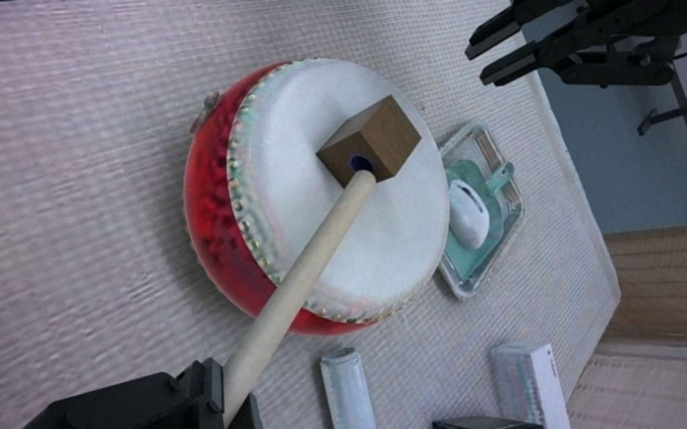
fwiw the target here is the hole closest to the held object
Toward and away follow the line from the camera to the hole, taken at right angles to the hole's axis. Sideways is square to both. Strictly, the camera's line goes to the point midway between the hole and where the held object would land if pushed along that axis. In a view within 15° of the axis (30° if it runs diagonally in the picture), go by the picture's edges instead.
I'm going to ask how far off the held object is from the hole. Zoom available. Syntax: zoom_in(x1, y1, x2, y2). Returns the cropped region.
zoom_in(310, 120, 430, 240)
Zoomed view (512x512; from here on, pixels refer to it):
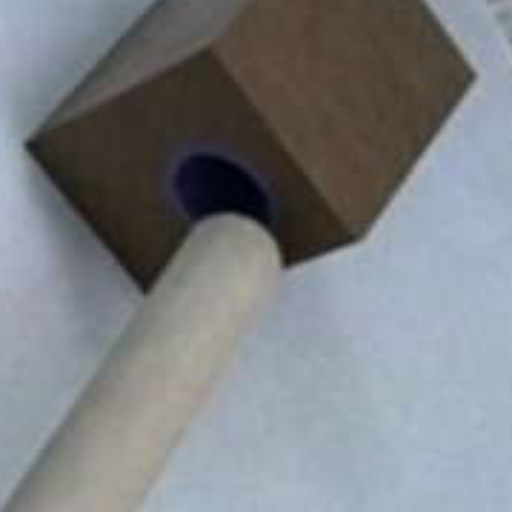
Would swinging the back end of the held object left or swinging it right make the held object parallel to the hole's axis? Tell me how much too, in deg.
left, 3°
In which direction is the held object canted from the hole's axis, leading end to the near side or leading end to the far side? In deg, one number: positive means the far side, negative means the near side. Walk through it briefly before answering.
Leading end at (239,249)
50 mm back along its center line: (106,455)
If it were straight, that would be at (76,464)
The difference has a component of 23.0 px to the near side
At about 3.81 px/mm, that's 23.0 / 3.81 = 6.0 mm
Its back end leans asin(6.0 / 50) = 7° that way, so its leading end points to the far side
Final answer: 7
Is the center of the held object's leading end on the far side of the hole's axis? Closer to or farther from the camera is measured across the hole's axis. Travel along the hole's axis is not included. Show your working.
Leading end at (239,249), hole at (221,198)
Gap along the axis ≈ 5.1 mm
Pushed straight in, it lands at (254,230)
Its miss has a component of 5.2 px to the far side
Scale that way ≈ 4.17 px/mm
Offset = 5.2 / 4.17 = 1.2 mm
Final answer: yes
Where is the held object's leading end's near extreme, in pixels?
(261,220)
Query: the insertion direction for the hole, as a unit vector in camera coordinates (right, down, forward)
[0.49, -0.66, 0.57]
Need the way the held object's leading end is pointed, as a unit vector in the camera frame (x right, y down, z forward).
[0.41, -0.63, 0.66]
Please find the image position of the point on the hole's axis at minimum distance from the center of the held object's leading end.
(206,217)
